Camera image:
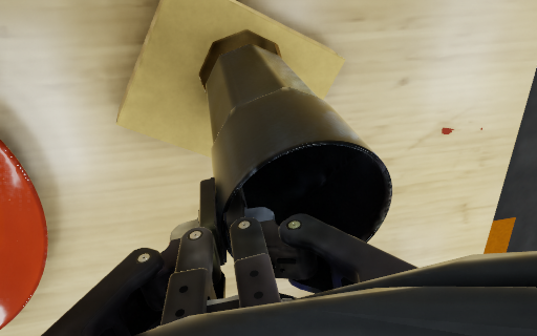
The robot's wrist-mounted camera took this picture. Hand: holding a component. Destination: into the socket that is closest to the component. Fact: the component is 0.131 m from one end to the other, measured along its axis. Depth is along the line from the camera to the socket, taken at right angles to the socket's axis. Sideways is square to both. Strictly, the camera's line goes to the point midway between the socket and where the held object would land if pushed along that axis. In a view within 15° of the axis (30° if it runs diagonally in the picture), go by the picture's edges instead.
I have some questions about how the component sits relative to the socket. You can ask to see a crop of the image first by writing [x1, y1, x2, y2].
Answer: [120, 0, 380, 260]
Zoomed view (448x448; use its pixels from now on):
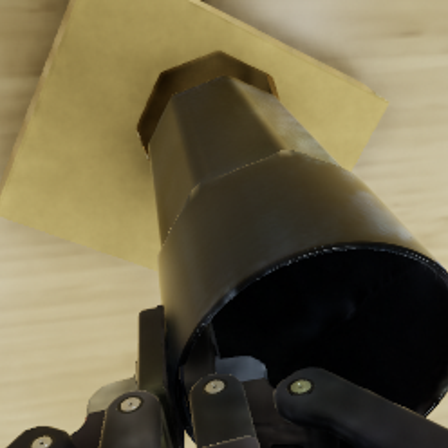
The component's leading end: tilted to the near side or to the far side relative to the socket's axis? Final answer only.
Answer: Near side
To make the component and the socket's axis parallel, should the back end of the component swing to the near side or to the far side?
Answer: Near side
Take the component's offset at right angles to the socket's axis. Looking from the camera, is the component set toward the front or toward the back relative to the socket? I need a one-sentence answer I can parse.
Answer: It is set toward the back.
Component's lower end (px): [219, 143]
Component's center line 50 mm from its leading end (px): [250, 209]
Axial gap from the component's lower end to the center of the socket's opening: 4.3 mm
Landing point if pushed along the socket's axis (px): [217, 139]
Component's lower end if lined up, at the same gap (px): [216, 133]
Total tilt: 8°
